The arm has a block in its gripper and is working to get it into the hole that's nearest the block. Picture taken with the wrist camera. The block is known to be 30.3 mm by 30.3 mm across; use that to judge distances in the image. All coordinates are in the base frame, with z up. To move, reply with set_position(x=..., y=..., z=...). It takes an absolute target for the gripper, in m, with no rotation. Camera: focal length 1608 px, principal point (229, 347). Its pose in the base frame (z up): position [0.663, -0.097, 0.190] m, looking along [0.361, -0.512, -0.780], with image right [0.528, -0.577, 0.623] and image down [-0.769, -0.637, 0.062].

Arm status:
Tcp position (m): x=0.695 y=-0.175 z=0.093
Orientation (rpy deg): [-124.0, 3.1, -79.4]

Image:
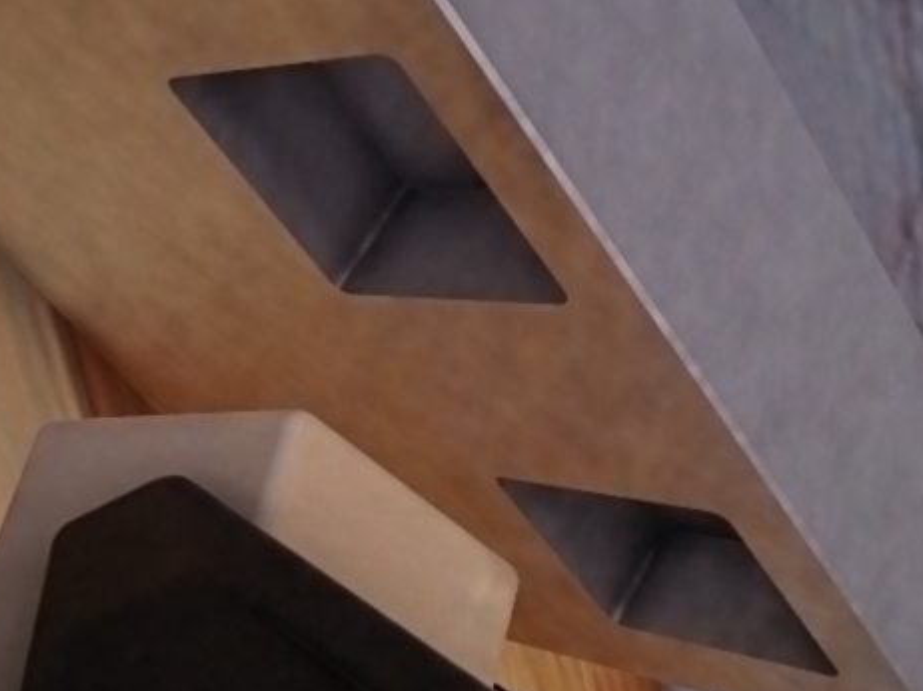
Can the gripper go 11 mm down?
set_position(x=0.695, y=-0.175, z=0.082)

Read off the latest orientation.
[-124.0, 3.1, -79.4]

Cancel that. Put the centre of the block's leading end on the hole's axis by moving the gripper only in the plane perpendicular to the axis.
set_position(x=0.695, y=-0.172, z=0.083)
